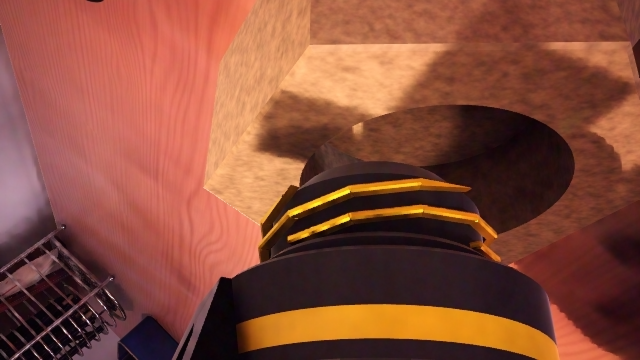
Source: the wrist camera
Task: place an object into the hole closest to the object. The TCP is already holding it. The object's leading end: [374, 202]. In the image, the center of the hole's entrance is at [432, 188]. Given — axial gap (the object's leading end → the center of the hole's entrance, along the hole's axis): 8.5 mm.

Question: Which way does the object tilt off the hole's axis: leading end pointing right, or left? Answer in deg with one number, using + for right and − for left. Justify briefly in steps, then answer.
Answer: Leading end at [374, 202]
20 mm back along its center line: [377, 311]
If it were straight, that would be at [379, 311]
The difference has a component of 2.3 px left
At about 6.27 px/mm, that's 2.3 / 6.27 = 0.4 mm
Its rear end leans asin(0.4 / 20) = 1° that way, so its leading end points right
Final answer: 1
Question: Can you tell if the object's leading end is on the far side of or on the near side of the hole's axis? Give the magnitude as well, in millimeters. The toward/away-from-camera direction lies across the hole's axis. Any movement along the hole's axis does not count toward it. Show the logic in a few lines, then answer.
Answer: Leading end at [374, 202], hole at [432, 188]
Gap along the axis ≈ 8.5 mm
Pushed straight in, it lands at [372, 161]
Its miss has a component of 31.3 px to the near side
Scale that way ≈ 2.78 px/mm
Offset = 31.3 / 2.78 = 11.3 mm
Final answer: 11.3 mm to the near side
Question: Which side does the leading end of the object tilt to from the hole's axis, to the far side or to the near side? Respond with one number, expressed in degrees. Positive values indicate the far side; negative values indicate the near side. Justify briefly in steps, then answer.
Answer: If it were straight, the object would be seen about 60° from end-on
It's seen about 61° from end-on
Its rear end leans 61 - 60 = 1° to the far side, so its leading end points to the near side
Final answer: -1
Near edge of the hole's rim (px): [433, 105]
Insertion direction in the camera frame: [0.01, -0.85, 0.53]
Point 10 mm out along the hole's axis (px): [437, 234]
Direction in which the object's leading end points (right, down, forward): [0.03, -0.86, 0.51]
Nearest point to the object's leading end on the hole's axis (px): [436, 227]
